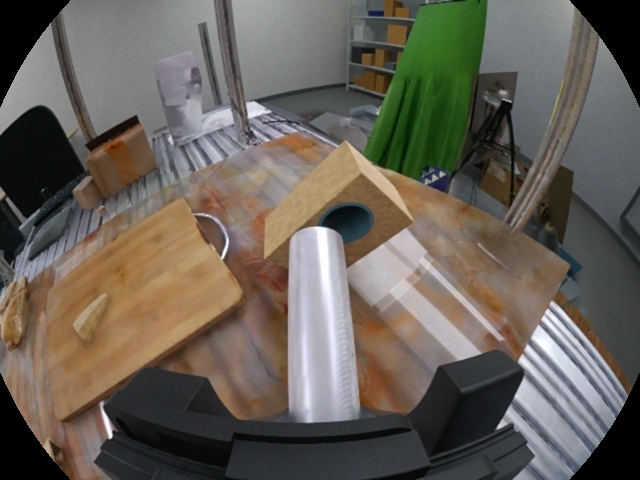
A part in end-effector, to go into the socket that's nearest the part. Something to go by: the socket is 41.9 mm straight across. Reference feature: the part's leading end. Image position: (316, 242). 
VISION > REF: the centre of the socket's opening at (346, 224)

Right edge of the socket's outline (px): (370, 219)
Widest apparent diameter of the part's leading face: 53 px
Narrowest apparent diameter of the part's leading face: 30 px
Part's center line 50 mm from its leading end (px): (319, 303)
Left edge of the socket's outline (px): (321, 230)
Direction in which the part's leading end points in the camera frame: [-0.05, -0.81, 0.58]
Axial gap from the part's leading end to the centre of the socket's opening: 16.3 mm
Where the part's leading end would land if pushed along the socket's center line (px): (313, 227)
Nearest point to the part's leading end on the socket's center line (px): (350, 239)
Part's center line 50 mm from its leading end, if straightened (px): (325, 300)
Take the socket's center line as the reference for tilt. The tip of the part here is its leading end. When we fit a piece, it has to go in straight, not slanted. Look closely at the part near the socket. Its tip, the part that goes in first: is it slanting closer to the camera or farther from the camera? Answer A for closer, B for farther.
A
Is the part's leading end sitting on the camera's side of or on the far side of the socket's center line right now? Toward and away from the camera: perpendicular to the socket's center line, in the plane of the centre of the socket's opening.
Camera's side
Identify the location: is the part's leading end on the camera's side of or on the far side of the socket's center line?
Camera's side
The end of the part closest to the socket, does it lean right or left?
It leans right.
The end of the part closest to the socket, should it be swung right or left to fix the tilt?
It should be swung left.
